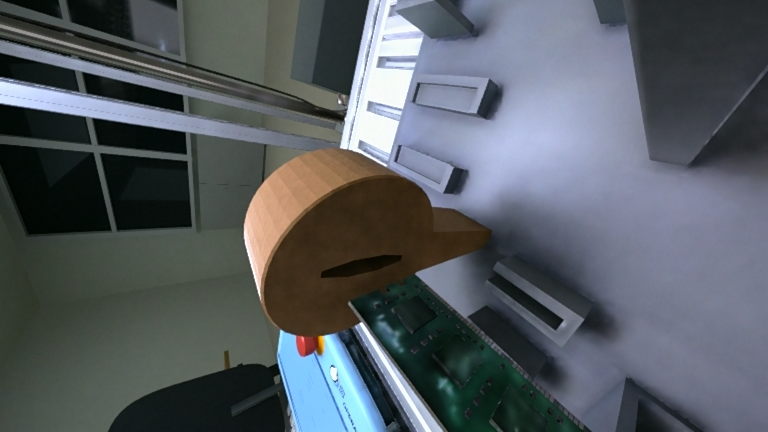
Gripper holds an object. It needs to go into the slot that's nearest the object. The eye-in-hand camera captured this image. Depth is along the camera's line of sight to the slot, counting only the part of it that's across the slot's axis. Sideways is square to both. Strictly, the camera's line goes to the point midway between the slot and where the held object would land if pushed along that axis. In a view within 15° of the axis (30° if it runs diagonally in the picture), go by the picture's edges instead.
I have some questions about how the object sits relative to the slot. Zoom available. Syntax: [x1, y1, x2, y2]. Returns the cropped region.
[250, 102, 580, 432]
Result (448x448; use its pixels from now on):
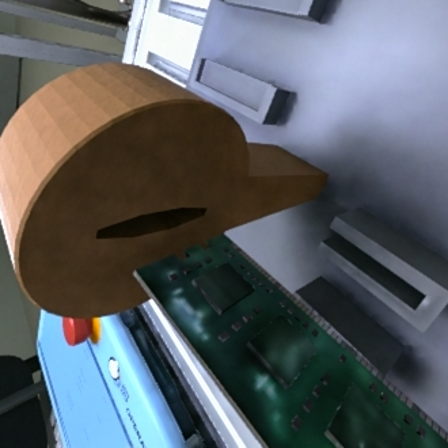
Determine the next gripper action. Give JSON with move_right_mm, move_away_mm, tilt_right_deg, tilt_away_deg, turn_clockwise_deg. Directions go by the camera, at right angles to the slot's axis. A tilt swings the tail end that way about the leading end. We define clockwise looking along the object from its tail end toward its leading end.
{"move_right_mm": -0.4, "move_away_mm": -3.3, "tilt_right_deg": -3, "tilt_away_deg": -4, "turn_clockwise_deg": 0}
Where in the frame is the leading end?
(184,250)
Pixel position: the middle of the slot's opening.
(158,222)
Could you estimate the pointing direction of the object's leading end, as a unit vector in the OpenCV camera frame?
[-0.63, -0.48, 0.61]
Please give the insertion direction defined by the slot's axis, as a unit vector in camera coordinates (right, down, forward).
[-0.57, -0.47, 0.68]
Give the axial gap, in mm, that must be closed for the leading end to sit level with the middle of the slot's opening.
9.1 mm
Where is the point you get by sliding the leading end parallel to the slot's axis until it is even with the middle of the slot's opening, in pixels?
(164,226)
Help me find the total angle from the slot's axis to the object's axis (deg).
5°
